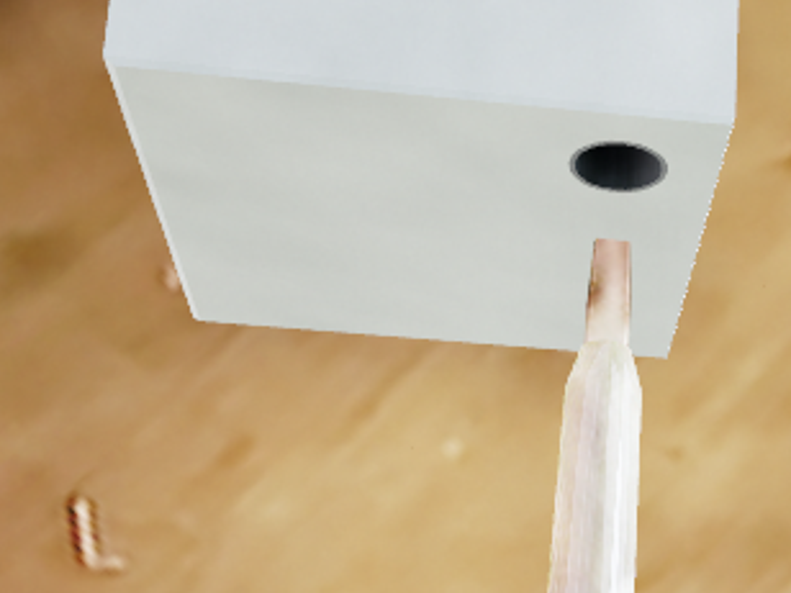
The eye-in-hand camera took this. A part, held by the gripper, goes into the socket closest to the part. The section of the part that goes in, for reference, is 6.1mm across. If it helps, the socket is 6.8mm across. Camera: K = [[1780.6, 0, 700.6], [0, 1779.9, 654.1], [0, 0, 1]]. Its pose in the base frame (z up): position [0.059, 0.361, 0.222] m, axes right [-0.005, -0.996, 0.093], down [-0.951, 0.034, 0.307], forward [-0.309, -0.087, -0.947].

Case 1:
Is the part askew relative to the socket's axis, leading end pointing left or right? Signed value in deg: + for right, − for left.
0.9
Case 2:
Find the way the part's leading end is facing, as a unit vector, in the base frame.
[0.85, -0.10, -0.52]
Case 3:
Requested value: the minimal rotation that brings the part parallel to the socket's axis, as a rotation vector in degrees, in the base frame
[0, 0, 1]
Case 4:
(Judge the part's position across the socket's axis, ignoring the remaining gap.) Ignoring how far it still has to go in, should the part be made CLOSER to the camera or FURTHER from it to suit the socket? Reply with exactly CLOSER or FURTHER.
FURTHER
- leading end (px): [612, 241]
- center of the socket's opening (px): [618, 167]
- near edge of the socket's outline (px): [619, 144]
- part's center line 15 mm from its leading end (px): [600, 436]
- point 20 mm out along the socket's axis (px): [607, 413]
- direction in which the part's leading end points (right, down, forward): [0.04, -0.97, 0.24]
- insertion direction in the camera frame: [0.03, -0.97, 0.24]
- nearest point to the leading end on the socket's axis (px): [613, 275]
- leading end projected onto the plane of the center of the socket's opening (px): [617, 129]
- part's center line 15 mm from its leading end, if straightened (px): [603, 437]
